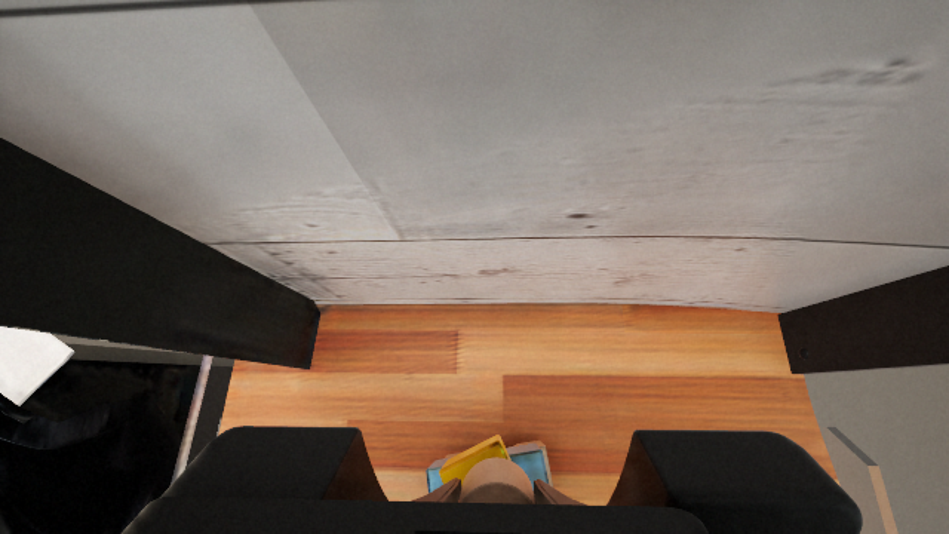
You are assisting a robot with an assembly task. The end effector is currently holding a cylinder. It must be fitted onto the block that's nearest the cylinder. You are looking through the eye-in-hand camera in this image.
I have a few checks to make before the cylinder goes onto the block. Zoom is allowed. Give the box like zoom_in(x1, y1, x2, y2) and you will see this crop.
zoom_in(410, 334, 610, 534)
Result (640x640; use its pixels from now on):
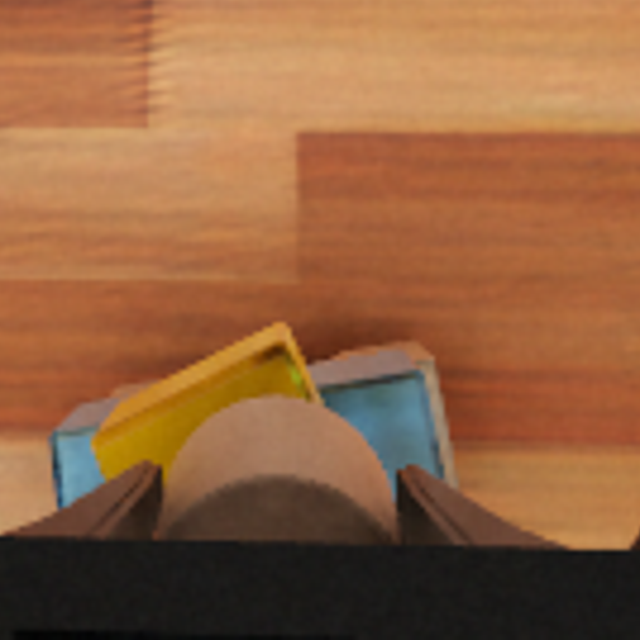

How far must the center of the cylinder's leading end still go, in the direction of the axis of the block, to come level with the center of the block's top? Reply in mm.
Unclear from nearly end-on: roughly 0 to 16 mm. A side view would settle it.

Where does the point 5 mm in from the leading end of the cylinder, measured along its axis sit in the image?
[277, 534]

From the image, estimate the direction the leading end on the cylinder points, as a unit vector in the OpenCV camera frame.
[0.06, 0.20, 0.98]

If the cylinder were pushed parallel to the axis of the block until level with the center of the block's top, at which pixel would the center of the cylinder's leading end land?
[278, 500]

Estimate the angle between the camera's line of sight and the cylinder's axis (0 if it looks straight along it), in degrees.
19.0

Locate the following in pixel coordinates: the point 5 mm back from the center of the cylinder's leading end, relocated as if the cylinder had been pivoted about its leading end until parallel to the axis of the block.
[277, 529]

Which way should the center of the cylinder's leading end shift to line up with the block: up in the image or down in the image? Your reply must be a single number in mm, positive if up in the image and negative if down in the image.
0.1

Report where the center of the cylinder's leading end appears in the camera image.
[277, 518]

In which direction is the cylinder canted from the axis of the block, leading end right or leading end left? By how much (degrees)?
0.1° right
